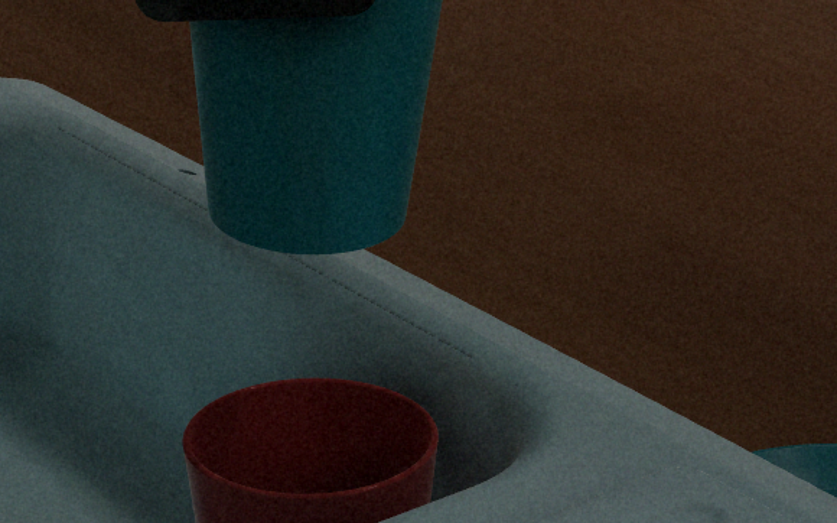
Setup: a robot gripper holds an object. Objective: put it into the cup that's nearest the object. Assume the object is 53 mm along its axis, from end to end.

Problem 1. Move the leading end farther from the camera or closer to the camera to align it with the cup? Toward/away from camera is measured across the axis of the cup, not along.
Closer
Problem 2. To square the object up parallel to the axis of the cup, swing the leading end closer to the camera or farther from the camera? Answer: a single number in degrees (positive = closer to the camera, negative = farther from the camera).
3
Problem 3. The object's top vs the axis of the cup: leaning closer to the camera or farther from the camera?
Closer
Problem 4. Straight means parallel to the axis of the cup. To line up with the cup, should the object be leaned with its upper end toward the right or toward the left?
Its upper end should be leaned toward the left.
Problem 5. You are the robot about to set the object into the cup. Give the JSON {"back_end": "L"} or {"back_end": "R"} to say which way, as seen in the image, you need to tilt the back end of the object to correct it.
{"back_end": "L"}
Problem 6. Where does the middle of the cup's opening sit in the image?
(310,433)
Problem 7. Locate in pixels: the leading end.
(307,211)
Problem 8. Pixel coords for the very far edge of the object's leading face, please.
(306,171)
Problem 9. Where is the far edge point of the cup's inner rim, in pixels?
(309,380)
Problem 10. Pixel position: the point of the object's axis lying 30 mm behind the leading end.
(313,30)
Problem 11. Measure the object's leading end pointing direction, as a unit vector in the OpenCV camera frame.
[-0.05, 0.89, 0.45]
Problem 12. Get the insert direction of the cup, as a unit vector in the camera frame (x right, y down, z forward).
[0.01, 0.91, 0.41]
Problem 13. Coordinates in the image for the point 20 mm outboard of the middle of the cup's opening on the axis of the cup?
(308,322)
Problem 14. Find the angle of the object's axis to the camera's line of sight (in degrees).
65°
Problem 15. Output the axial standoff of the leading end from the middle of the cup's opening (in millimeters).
38 mm
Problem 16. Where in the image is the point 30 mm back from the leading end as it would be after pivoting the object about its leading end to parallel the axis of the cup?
(303,27)
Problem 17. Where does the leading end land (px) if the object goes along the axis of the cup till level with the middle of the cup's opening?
(312,427)
